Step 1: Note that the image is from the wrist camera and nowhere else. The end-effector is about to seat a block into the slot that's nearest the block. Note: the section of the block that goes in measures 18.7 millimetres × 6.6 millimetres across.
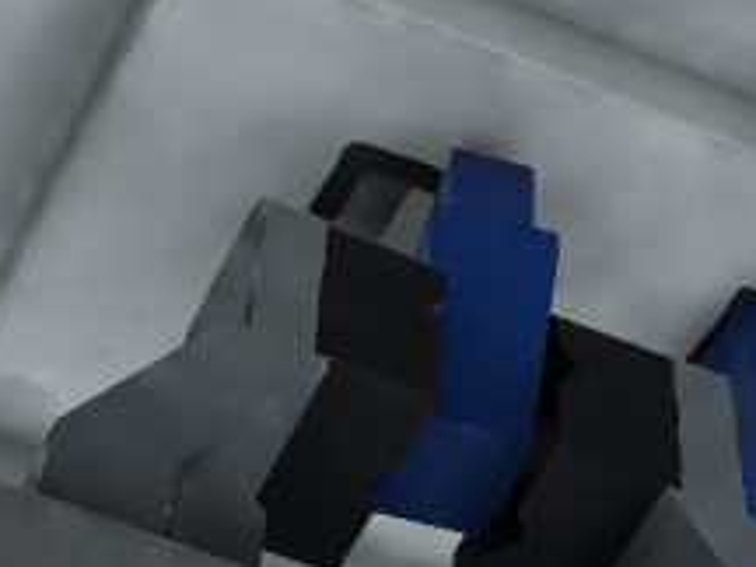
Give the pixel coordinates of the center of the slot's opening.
(359, 265)
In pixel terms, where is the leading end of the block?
(459, 249)
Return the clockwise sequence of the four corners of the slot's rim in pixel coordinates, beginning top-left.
(366, 168), (451, 200), (353, 357), (270, 327)
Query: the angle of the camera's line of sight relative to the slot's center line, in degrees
43
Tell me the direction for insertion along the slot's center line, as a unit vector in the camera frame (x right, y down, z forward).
[0.01, -0.57, 0.82]
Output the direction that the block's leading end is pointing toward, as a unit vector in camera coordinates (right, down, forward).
[-0.01, -0.48, 0.87]
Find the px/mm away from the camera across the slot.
9.1
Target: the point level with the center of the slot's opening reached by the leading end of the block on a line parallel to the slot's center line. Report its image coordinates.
(462, 215)
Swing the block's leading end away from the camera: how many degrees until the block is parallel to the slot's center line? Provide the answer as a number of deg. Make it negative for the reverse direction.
-6
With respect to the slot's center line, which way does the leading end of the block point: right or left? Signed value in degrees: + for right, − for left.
0
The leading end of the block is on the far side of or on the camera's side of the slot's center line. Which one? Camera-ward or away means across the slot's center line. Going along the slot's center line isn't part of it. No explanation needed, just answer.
Camera's side
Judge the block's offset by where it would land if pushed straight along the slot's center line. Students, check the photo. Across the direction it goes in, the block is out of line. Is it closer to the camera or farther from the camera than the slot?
Closer
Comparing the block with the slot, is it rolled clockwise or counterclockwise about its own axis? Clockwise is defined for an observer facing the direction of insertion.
Counterclockwise
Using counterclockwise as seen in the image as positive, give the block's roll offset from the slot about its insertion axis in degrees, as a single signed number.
9
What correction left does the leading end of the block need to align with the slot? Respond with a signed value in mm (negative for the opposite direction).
8.0
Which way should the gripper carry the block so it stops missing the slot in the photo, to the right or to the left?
It should carry it to the left.
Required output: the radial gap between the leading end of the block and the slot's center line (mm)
10.1
